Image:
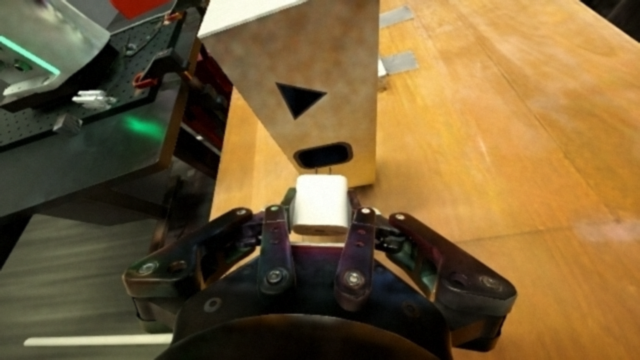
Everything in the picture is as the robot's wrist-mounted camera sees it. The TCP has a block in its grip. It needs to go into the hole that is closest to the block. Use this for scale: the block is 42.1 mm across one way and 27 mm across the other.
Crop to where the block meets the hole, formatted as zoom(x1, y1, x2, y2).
zoom(240, 90, 390, 240)
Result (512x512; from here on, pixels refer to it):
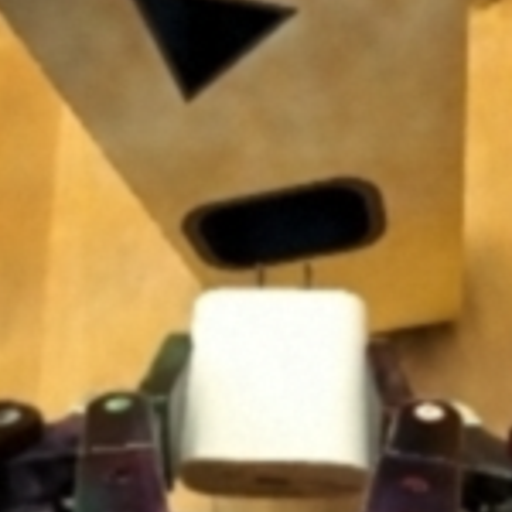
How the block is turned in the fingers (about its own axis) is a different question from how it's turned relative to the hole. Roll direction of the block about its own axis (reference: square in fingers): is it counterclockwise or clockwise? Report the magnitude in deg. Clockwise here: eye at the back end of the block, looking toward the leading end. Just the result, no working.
counterclockwise, 3°
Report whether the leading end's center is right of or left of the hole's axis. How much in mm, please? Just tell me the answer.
left, 1.4 mm
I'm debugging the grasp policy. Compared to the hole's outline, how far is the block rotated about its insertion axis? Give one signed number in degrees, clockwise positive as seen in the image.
10°
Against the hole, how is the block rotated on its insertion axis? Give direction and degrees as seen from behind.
Clockwise 10°
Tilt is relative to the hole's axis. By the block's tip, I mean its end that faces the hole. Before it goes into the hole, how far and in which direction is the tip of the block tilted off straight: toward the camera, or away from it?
6° away from the camera
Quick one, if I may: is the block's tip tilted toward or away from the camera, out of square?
Away
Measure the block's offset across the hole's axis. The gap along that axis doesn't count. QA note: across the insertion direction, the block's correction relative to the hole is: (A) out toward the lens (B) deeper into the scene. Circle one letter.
B
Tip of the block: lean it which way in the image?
Left
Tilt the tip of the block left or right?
Left
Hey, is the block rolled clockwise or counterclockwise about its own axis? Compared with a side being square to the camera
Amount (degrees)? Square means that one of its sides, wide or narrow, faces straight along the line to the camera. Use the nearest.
counterclockwise, 5°
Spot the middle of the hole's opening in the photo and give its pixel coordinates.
(285, 229)
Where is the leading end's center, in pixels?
(284, 266)
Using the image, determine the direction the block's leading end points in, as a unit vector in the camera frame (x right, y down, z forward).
[0.05, -0.85, 0.53]
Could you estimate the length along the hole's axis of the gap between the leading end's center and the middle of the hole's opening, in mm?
15.8 mm
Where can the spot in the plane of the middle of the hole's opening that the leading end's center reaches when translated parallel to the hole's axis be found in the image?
(279, 216)
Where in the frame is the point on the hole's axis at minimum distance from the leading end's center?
(290, 278)
